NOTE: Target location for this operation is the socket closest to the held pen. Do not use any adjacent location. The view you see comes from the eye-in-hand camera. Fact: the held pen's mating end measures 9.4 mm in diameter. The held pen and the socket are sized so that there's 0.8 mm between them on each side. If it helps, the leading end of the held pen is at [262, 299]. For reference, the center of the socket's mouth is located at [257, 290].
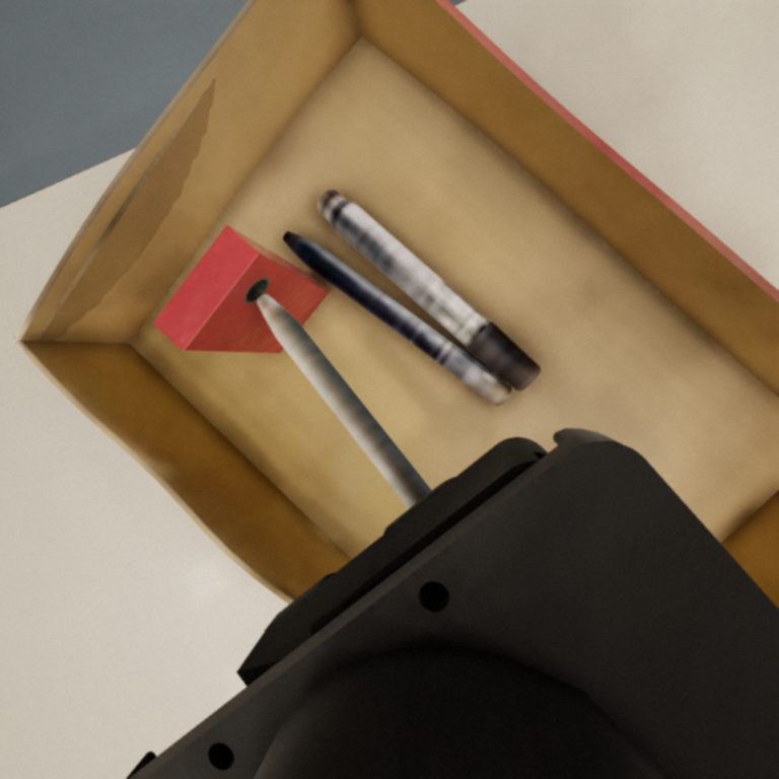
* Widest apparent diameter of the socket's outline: 28 px
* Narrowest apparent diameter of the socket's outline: 12 px
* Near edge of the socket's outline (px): [252, 286]
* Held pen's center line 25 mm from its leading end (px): [298, 344]
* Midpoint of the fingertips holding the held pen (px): [461, 547]
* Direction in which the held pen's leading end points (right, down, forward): [-0.62, -0.76, 0.18]
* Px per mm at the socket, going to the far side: 1.1
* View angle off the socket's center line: 66°
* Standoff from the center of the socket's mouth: 3 mm
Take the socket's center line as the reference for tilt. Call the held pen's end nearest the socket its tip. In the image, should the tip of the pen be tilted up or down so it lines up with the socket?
down
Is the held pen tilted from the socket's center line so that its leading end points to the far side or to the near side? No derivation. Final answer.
Far side
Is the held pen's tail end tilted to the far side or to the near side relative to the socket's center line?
Near side
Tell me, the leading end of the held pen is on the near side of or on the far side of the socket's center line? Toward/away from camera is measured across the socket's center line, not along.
Far side
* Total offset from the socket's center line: 4 mm
